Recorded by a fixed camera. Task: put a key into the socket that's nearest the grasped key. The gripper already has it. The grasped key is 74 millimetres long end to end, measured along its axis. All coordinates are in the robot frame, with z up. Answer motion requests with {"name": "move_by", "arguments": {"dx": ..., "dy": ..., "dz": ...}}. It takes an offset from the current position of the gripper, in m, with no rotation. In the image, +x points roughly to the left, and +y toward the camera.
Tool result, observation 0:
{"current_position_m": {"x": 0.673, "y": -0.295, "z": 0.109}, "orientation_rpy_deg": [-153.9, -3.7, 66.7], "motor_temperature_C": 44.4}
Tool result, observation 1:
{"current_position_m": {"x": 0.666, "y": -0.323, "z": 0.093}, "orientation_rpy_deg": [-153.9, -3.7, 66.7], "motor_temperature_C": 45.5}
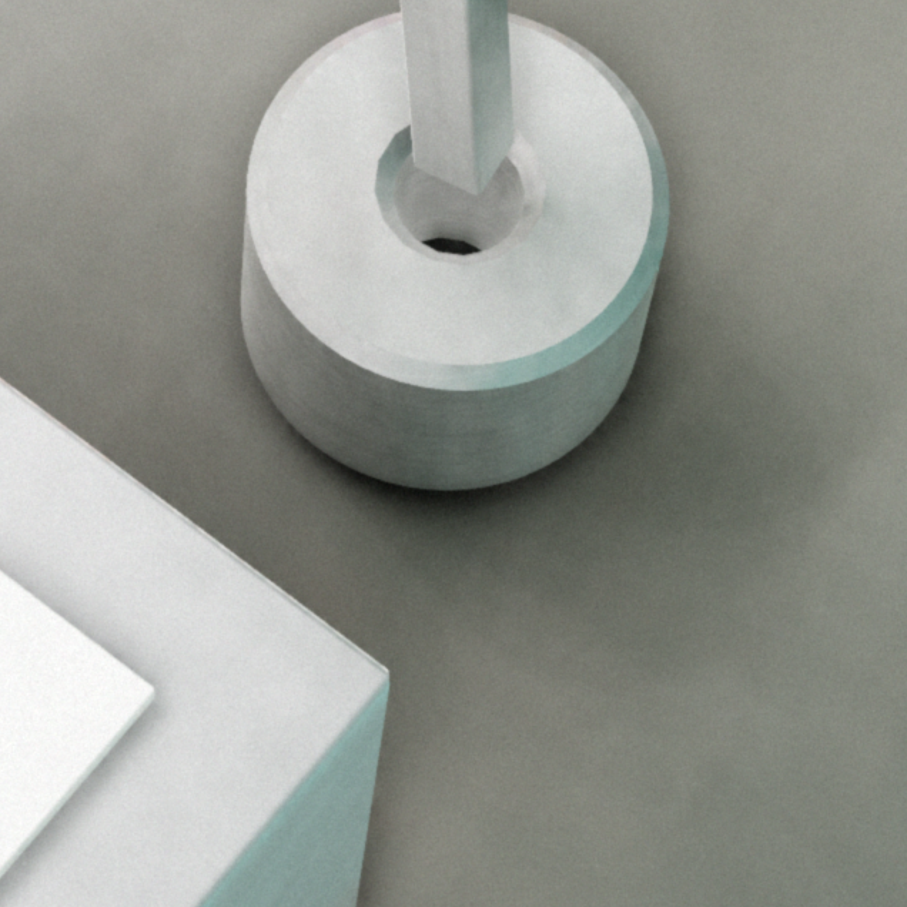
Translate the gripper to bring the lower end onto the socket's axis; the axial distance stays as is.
{"name": "move_by", "arguments": {"dx": 0.000, "dy": 0.002, "dz": 0.000}}
